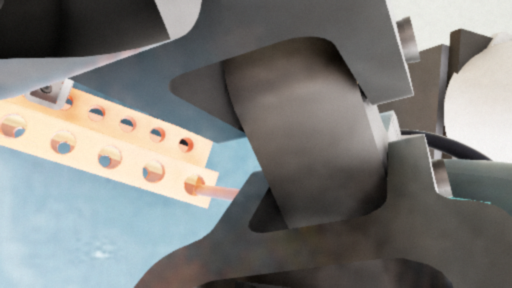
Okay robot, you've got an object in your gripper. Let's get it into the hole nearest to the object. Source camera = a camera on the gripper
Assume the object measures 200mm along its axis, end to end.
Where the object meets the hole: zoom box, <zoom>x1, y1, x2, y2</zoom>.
<zoom>140, 140, 240, 240</zoom>
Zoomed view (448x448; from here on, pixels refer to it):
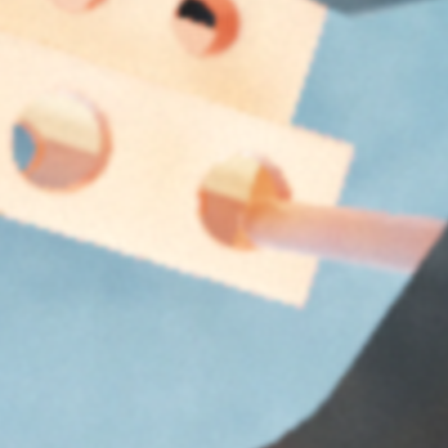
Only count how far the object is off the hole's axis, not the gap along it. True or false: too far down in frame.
True
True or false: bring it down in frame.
False
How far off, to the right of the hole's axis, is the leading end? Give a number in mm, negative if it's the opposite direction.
-4.2
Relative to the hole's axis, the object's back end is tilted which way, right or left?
Right
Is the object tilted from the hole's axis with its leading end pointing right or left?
Left
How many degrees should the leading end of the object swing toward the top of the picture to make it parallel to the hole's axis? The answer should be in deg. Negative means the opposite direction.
0
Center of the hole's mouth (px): x=245, y=201
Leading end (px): x=245, y=219
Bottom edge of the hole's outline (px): x=245, y=249
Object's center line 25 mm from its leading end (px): x=313, y=230
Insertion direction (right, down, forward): [-0.37, 0.05, 0.93]
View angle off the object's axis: 18°
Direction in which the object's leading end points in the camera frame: [-0.43, 0.04, 0.90]
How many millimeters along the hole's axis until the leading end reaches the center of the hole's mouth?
Unclear when looking along the axis: roughly 0 to 23 mm. A look from the side would help.
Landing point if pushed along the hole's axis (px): x=213, y=214
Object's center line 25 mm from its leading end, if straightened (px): x=300, y=229
